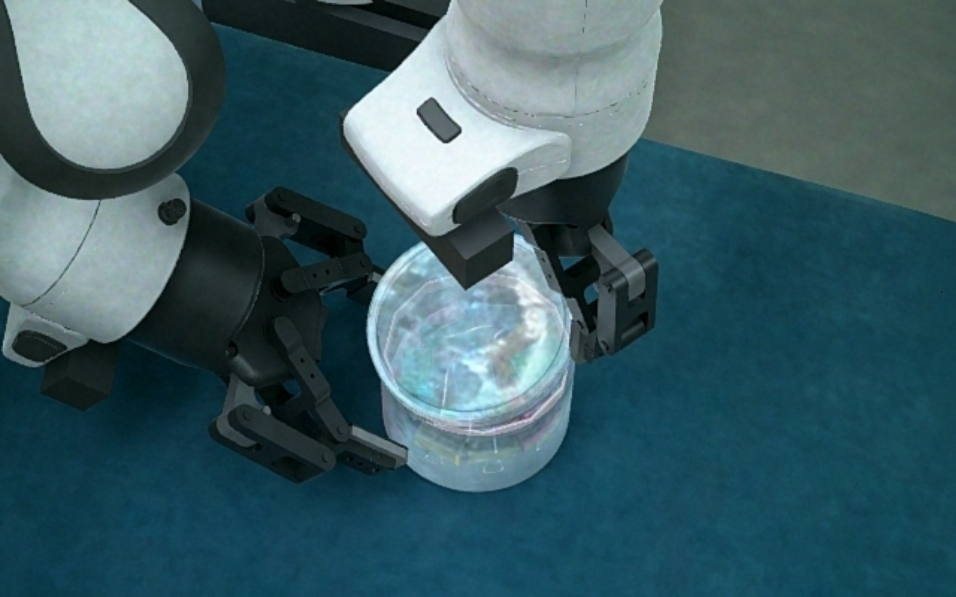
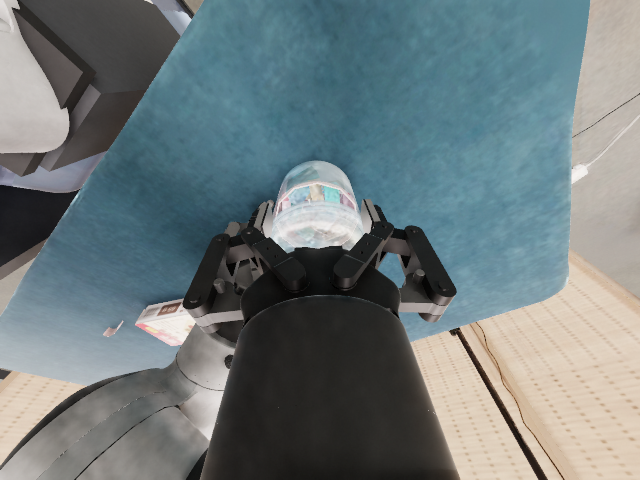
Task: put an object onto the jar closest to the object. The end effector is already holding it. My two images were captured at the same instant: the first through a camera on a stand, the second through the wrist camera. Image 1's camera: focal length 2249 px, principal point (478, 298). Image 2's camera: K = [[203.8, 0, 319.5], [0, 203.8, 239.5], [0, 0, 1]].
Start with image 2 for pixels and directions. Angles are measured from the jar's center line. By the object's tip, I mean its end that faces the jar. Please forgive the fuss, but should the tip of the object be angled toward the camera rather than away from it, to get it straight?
No
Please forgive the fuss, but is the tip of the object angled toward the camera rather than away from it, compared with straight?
Yes
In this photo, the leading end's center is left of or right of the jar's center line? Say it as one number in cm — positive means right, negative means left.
+0.1
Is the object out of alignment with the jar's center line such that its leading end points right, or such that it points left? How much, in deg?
left, 1°
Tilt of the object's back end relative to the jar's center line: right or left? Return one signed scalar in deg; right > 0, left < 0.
+1
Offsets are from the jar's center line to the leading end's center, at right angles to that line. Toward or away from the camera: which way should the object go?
Toward the camera
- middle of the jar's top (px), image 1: (477, 349)
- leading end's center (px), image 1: (473, 331)
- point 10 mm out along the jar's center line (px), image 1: (478, 339)
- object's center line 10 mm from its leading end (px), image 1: (470, 323)
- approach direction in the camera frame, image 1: [-0.02, 0.51, 0.86]
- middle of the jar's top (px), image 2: (316, 222)
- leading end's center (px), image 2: (317, 237)
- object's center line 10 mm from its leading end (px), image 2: (318, 245)
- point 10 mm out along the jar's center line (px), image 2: (316, 227)
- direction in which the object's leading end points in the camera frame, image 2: [-0.05, -0.77, 0.63]
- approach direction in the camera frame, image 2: [-0.02, -0.63, 0.78]
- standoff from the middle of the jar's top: 2.4 cm
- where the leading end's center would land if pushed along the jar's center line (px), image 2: (317, 225)
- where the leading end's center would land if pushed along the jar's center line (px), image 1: (472, 354)
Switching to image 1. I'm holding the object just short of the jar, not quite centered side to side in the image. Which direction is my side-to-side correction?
Rightward.
